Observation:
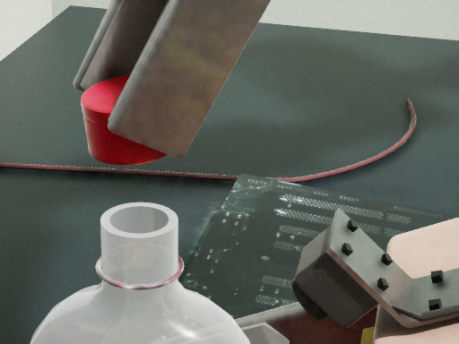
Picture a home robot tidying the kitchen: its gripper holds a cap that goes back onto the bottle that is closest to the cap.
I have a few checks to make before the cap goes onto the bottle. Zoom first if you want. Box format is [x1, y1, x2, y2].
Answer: [70, 90, 240, 260]
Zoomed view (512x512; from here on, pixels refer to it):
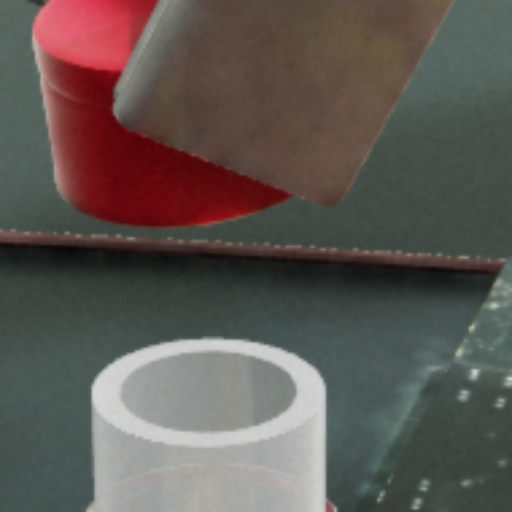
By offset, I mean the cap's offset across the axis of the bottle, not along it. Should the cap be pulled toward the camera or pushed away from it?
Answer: pulled
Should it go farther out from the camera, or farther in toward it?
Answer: Farther in toward the camera, 5 mm.
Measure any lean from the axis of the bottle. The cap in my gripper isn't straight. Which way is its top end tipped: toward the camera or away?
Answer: Toward the camera.
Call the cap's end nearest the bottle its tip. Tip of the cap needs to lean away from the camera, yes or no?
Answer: No
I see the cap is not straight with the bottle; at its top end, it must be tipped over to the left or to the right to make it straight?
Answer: It must be tipped to the right.
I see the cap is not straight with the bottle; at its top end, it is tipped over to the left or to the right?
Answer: It is tipped to the left.
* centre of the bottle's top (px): x=208, y=390
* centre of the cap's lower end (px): x=199, y=160
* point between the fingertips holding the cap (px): x=170, y=87
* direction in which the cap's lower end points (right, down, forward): [0.10, 0.88, 0.46]
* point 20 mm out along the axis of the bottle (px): x=206, y=221
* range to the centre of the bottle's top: 36.7 cm
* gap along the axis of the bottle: 25 mm
